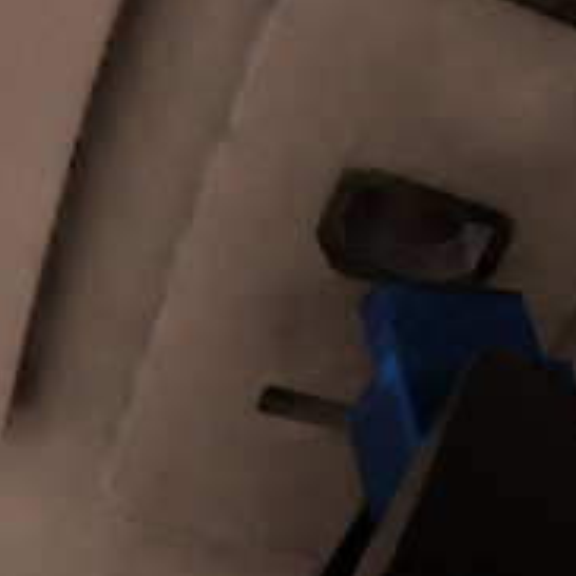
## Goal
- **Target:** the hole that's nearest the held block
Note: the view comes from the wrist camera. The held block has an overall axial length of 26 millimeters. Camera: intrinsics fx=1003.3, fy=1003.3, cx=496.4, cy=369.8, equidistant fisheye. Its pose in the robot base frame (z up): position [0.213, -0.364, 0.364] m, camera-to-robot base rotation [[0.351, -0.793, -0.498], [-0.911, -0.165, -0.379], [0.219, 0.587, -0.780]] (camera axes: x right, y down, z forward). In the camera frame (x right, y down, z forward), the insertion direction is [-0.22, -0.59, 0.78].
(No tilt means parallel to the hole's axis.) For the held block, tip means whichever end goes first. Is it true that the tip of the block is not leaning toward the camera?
No
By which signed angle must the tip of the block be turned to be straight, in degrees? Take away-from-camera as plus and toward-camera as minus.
+21.9°
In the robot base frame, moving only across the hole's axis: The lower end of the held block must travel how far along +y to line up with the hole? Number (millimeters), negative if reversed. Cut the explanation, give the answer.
0.4
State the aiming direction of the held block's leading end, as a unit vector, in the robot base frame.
[0.31, 0.20, -0.93]
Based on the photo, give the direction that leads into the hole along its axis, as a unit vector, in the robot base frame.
[0.00, 0.00, -1.00]
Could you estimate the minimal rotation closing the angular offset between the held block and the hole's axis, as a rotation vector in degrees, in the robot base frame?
[-12, 18, 0]
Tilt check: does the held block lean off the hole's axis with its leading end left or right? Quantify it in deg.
0.0 degrees
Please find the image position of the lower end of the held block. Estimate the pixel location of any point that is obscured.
(434,308)
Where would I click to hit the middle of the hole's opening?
(411,241)
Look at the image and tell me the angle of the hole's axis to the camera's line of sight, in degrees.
30.2 degrees
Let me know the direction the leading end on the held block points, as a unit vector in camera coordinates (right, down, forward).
[-0.28, -0.83, 0.49]
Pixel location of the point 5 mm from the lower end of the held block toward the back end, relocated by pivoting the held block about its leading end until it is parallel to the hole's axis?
(442,334)
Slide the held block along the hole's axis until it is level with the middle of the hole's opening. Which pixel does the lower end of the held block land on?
(414,243)
